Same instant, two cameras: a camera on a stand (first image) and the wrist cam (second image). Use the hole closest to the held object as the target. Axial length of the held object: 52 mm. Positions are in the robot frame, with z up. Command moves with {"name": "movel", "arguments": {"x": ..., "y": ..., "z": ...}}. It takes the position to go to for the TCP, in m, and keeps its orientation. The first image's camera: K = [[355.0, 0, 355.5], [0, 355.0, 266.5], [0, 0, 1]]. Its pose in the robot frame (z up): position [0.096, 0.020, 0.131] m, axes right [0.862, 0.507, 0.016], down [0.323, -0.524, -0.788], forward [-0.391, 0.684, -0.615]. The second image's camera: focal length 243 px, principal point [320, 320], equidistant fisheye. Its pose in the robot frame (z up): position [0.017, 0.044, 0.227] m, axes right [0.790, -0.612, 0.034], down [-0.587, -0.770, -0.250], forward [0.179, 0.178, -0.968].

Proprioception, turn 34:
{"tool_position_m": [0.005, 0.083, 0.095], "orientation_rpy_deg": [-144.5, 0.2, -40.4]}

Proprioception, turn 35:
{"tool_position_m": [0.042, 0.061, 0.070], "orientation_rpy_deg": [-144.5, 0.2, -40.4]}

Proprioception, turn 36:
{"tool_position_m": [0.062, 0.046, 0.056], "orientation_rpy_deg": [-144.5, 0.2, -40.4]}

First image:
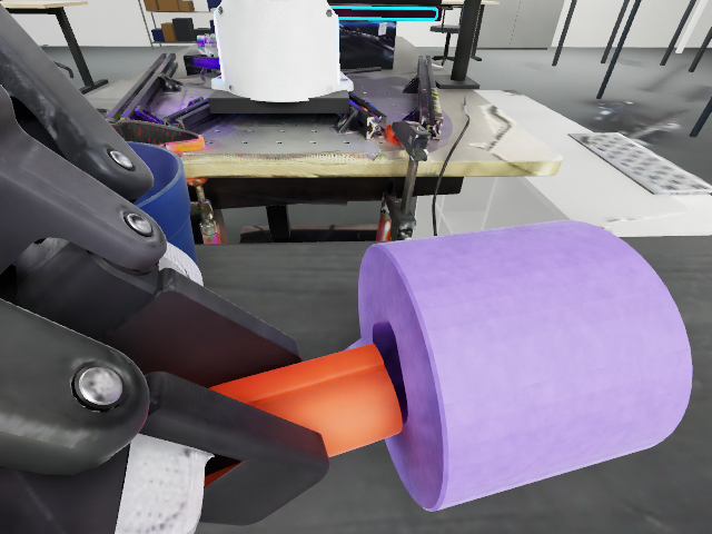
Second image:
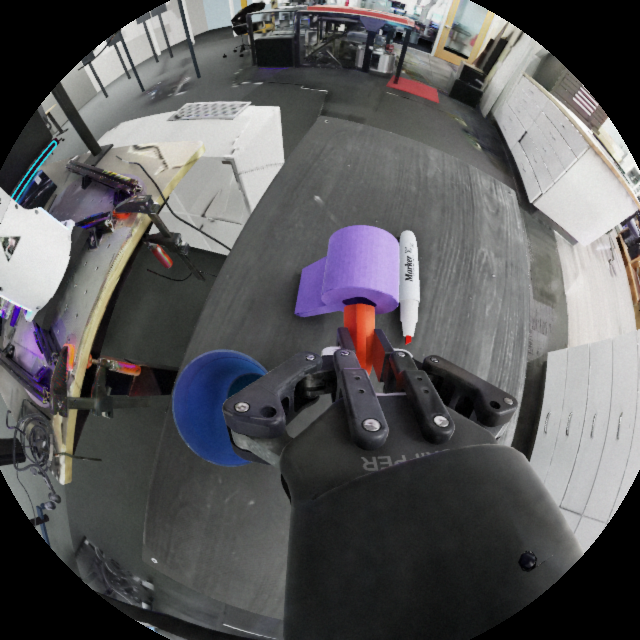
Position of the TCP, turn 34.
[0.005, 0.083, 0.095]
